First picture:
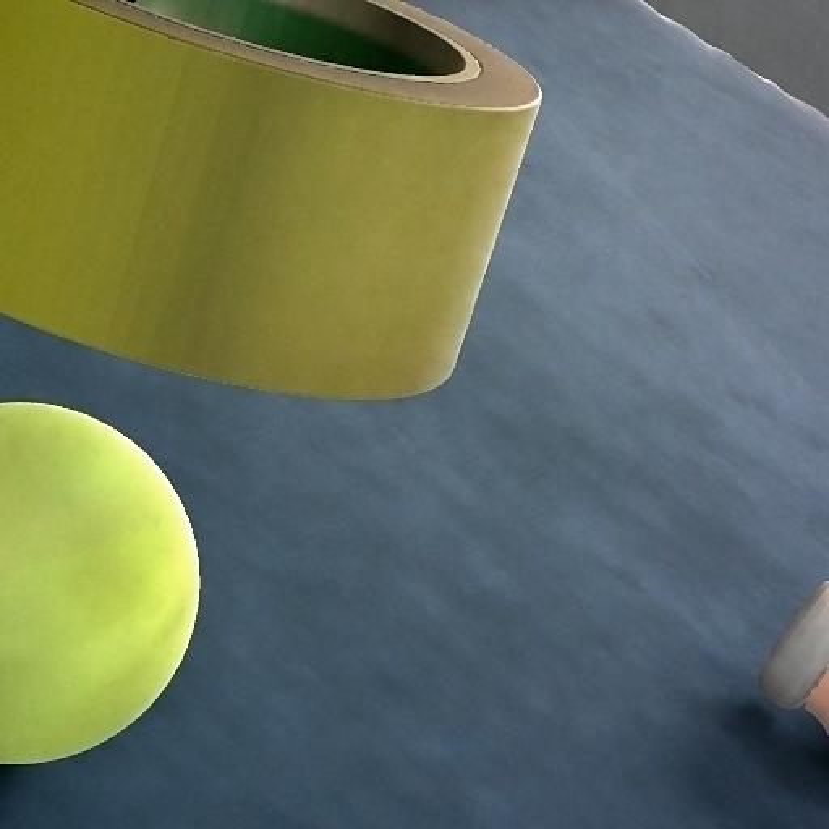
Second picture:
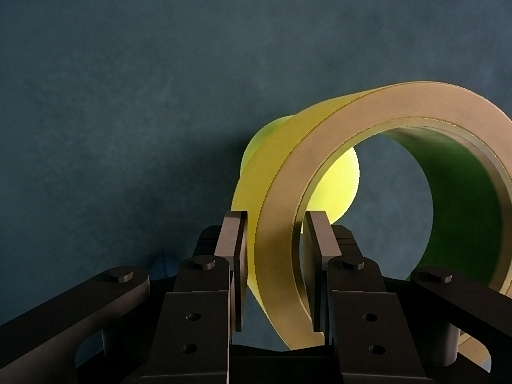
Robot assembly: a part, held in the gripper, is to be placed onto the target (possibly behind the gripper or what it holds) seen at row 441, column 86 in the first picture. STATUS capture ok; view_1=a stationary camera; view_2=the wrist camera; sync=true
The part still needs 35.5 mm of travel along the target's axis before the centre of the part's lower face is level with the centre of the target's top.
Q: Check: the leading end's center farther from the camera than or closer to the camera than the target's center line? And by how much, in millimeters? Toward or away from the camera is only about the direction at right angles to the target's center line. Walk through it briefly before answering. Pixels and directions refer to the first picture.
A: The first picture: leading end at [165, 273], target at [86, 441]
The second picture: leading end at [352, 218], target at [320, 192]
Let g be the gap along the axis, d the offset away from the first picture's camera, and s the offset to the right in the first picture
s ≈ -0.4 mm
In the first picture it looks 31.4 mm out along the axis: 0.88 g + 0.48 d = 31.4
In the second picture it looks -0.5 mm across the axis (down is positive): -0.99 d - 0.11 s = -0.5
Solving: g = 35.4 mm, d = 0.5 mm
So: Farther, 0.5 mm
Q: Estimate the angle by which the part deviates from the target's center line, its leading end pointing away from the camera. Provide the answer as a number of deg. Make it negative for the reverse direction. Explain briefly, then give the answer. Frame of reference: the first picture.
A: If it were straight, the part would be seen about 65° from end-on
It's seen about 74° from end-on
Its tail end leans 74 - 65 = 9° farther from the camera, so its leading end points closer to the camera
So: -9
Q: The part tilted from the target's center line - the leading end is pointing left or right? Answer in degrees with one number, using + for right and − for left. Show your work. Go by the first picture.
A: Leading end at [165, 273]
30 mm back along its center line: [212, 106]
If it were straight, that would be at [236, 124]
The difference has a component of 29.6 px left
At about 6.08 px/mm, that's 29.6 / 6.08 = 4.9 mm
Its tail end leans asin(4.9 / 30) = 9° that way, so its leading end points right
So: 9
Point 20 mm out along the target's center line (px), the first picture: [130, 349]
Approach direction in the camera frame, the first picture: [-0.43, 0.80, 0.42]
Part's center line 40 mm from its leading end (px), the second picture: [398, 237]
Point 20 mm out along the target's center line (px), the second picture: [337, 206]
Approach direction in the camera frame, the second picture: [-0.25, -0.32, 0.92]
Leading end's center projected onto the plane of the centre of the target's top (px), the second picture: [320, 191]
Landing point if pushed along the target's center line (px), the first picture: [85, 439]
